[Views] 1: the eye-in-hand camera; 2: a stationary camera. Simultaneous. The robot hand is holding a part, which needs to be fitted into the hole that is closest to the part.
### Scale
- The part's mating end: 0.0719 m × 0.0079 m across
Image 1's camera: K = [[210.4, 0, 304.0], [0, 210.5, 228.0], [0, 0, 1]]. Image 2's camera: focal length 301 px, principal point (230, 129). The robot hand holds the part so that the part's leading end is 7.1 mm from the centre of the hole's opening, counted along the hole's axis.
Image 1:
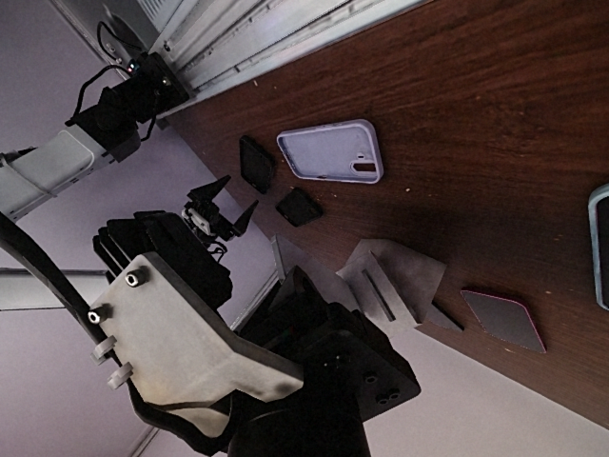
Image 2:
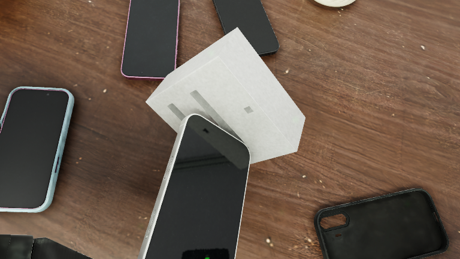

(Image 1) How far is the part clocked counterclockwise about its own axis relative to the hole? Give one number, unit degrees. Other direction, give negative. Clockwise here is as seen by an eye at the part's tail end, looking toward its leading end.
4
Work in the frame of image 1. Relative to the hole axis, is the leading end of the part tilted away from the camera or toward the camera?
Toward
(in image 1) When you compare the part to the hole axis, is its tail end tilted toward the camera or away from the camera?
Away
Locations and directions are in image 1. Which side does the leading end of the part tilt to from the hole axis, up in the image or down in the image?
Down
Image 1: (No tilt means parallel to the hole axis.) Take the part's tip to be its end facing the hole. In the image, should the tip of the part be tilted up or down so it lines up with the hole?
up
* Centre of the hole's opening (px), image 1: (356, 305)
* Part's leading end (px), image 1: (353, 302)
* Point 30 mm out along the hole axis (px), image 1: (347, 303)
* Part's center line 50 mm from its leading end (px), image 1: (333, 290)
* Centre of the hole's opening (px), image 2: (220, 121)
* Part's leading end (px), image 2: (220, 130)
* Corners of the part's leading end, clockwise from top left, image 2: (191, 115), (196, 111), (247, 144), (241, 146)
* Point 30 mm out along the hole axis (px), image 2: (207, 146)
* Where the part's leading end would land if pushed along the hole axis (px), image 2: (223, 124)
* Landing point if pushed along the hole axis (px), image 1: (355, 302)
